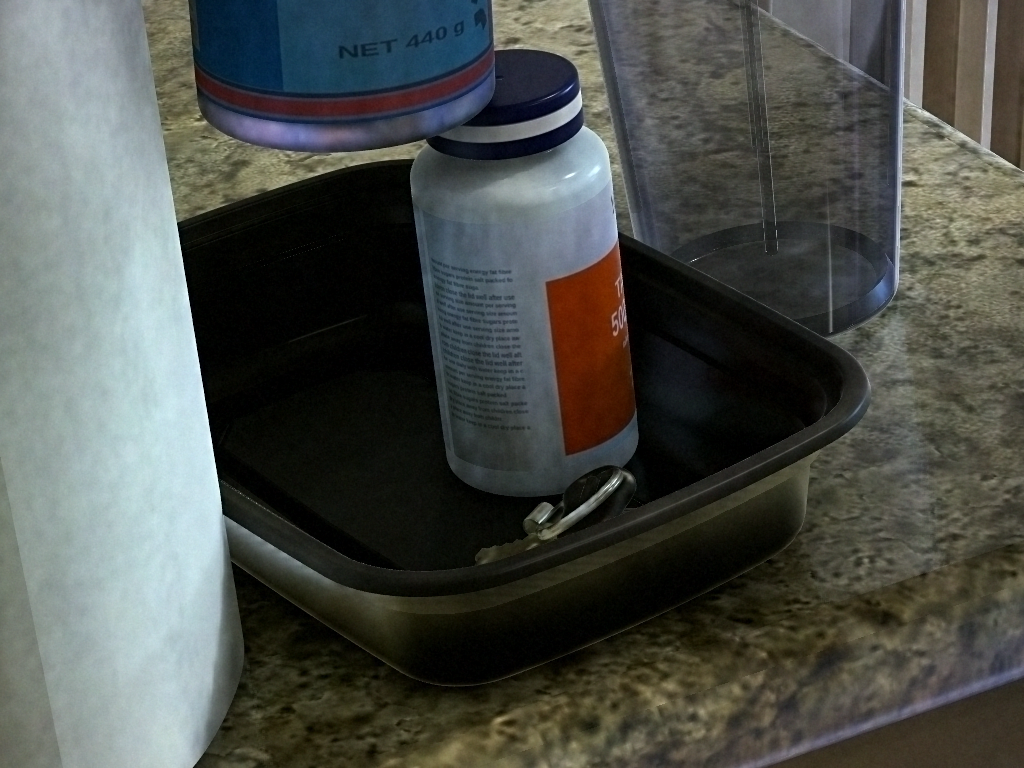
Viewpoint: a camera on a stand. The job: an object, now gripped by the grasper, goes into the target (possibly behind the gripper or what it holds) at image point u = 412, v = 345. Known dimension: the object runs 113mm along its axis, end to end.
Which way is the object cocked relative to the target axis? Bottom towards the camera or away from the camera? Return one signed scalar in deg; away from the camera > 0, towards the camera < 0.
-1

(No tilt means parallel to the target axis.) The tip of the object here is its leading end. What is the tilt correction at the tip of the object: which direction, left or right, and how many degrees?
Right, 4°

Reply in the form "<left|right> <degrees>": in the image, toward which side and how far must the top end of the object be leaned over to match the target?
left 4

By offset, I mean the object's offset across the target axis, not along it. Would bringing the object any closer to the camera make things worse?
Yes

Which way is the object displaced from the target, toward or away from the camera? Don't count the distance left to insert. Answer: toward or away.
toward
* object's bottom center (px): x=347, y=99
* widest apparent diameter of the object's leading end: 296 px
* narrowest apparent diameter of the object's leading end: 107 px
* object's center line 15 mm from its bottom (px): x=343, y=41
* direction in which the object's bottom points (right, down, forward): [0.05, 0.90, 0.43]
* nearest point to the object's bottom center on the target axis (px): x=378, y=88
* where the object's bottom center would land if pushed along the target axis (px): x=383, y=356
